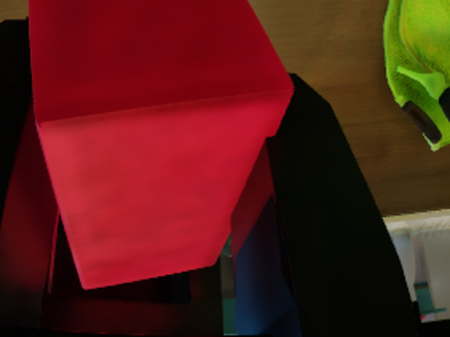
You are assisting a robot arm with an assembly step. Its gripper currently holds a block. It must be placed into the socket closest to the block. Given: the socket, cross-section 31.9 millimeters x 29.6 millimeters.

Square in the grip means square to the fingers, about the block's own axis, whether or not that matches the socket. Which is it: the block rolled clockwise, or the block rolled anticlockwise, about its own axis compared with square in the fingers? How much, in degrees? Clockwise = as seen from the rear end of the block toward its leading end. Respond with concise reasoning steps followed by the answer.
Across its leading end, its midline runs from (73, 234) to (199, 212)
Square in the fingers, that would run from (73, 221) to (202, 226)
So it's rolled about 13° anticlockwise
=> 13° anticlockwise
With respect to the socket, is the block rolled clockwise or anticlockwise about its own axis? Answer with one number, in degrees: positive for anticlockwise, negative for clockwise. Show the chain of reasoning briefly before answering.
Across its leading end, its midline runs from (73, 234) to (199, 212)
Matched to the socket, that would run from (73, 221) to (202, 225)
So it's rolled about 13° anticlockwise
=> 13
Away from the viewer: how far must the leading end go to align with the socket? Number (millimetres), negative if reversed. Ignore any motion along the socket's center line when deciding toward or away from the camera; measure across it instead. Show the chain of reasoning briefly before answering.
Leading end at (137, 223), socket at (122, 238)
Gap along the axis ≈ 3.4 mm
Pushed straight in, it lands at (135, 229)
Its miss has a component of 13.0 px away from the viewer
Scale that way ≈ 3.92 px/mm
Offset = 13.0 / 3.92 = 3.3 mm
=> -3.3
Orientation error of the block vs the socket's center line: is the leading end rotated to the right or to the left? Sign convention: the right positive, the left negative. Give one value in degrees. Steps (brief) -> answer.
Leading end at (137, 223)
50 mm back along its center line: (145, 69)
If it were straight, that would be at (194, 78)
The difference has a component of 49.5 px to the left
At about 7.27 px/mm, that's 49.5 / 7.27 = 6.8 mm
Its rear end leans asin(6.8 / 50) = 8° that way, so its leading end points to the right
=> 8
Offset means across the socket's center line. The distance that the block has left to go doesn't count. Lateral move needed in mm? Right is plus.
-2.1 mm
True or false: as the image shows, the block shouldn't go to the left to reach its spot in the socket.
False
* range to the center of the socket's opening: 10.8 cm
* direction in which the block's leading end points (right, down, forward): [-0.05, 0.54, 0.84]
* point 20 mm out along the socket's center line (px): (135, 200)
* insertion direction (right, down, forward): [-0.19, 0.52, 0.83]
